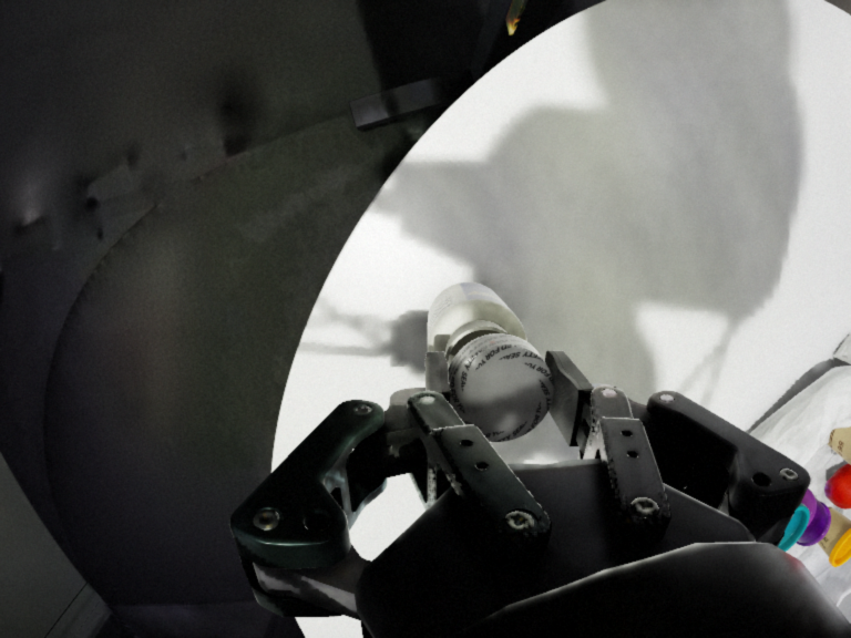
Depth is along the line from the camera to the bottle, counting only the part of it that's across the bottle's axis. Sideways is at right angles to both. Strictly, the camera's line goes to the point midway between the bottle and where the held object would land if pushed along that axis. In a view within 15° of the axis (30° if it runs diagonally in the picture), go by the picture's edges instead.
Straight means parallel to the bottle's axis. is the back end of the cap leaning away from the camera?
yes

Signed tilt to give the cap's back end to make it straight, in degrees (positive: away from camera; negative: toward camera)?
-4°

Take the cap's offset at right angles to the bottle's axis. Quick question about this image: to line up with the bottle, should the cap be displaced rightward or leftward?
It should be displaced leftward.

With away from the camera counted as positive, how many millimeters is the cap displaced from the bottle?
4 mm

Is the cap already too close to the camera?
No
